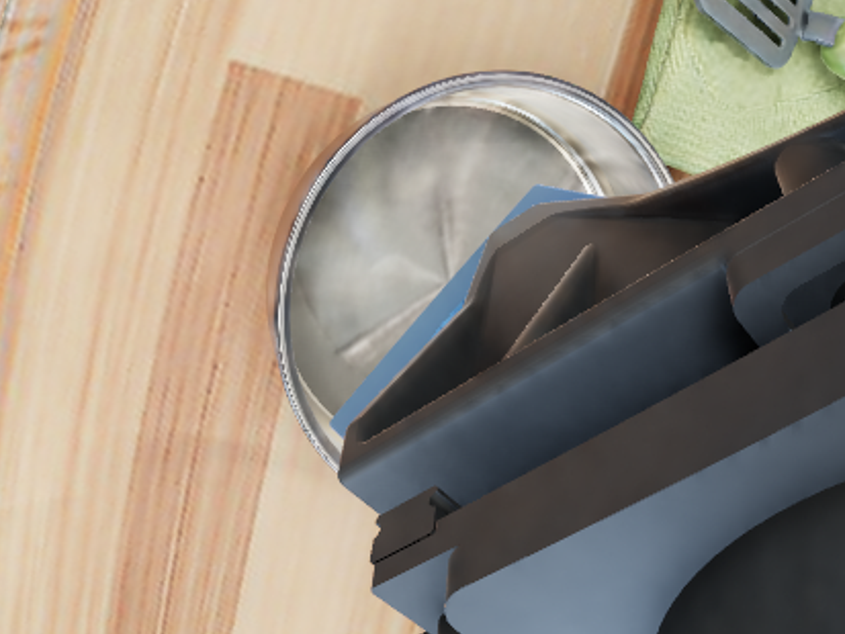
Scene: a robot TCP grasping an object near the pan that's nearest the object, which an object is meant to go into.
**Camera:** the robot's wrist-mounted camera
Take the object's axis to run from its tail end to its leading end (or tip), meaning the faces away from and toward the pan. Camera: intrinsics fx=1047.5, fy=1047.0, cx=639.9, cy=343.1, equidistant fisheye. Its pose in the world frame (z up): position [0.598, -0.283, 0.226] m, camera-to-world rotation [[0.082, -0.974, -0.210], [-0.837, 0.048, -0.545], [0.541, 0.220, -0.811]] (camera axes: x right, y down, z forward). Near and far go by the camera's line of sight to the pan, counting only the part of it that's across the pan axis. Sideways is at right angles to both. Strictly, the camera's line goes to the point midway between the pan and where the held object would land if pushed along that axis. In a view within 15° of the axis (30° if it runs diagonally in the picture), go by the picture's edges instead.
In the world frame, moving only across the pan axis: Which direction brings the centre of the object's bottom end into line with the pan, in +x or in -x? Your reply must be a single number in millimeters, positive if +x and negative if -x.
4.4
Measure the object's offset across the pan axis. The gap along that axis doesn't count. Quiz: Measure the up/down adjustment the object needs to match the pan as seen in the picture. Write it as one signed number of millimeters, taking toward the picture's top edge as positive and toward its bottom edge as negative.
+9.7 mm
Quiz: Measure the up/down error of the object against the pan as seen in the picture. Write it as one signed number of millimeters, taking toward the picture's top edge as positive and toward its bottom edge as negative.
-9.7 mm
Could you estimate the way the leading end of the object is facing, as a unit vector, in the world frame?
[0.00, 0.02, -1.00]
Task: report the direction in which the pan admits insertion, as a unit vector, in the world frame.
[0.00, 0.00, -1.00]
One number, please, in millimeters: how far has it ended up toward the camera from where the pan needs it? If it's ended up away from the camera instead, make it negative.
+10.0 mm
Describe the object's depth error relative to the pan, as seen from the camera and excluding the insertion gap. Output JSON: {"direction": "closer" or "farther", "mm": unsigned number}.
{"direction": "closer", "mm": 10.0}
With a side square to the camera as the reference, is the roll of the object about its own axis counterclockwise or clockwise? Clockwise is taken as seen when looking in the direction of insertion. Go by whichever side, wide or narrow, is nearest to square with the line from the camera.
Clockwise
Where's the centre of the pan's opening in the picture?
[505, 306]
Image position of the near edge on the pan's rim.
[313, 209]
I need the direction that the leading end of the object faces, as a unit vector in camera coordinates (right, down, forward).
[-0.56, -0.22, 0.80]
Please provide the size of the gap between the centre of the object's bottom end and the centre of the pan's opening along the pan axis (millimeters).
17.5
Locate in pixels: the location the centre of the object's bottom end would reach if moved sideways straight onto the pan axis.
[544, 323]
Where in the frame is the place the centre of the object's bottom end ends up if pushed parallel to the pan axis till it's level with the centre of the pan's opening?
[447, 329]
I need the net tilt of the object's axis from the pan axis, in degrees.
1
